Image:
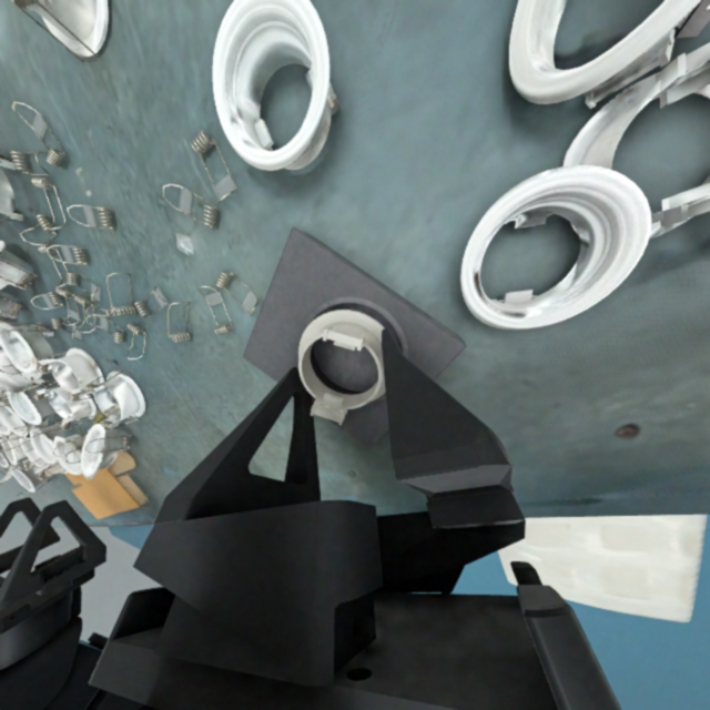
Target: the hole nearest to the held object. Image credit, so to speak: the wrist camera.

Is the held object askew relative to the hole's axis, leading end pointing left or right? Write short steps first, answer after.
Leading end at (346, 360)
20 mm back along its center line: (337, 375)
If it were straight, that would be at (335, 373)
The difference has a component of 2.4 px right
At about 1.81 px/mm, that's 2.4 / 1.81 = 1.3 mm
Its tail end leans asin(1.3 / 20) = 4° that way, so its leading end points left
Answer: Left
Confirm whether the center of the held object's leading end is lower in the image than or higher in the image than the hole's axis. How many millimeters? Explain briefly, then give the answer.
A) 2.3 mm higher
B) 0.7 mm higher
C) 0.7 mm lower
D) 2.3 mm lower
Leading end at (346, 360), hole at (350, 355)
Gap along the axis ≈ 2.9 mm
Pushed straight in, it lands at (348, 358)
Its miss has a component of 3.5 px down in the image
Scale that way ≈ 1.51 px/mm
Offset = 3.5 / 1.51 = 2.3 mm
Answer: D
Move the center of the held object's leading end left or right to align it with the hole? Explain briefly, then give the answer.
Leading end at (346, 360), hole at (350, 355)
Gap along the axis ≈ 2.9 mm
Pushed straight in, it lands at (348, 358)
Its miss has a component of 2.1 px left
Scale that way ≈ 1.54 px/mm
Offset = 2.1 / 1.54 = 1.4 mm
Answer: Right
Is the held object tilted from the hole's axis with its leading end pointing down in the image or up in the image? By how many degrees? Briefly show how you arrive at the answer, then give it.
Leading end at (346, 360)
20 mm back along its center line: (337, 375)
If it were straight, that would be at (335, 373)
The difference has a component of 1.7 px down in the image
At about 1.75 px/mm, that's 1.7 / 1.75 = 1.0 mm
Its tail end leans asin(1.0 / 20) = 3° that way, so its leading end points up in the image
Answer: Up, 3 deg
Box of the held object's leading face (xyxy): [299, 309, 398, 403]
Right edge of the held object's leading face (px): (398, 364)
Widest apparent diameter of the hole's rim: 104 px
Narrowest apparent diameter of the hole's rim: 94 px
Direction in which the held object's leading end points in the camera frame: [0.20, -0.36, 0.91]
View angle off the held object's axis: 27 deg
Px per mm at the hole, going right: 1.6
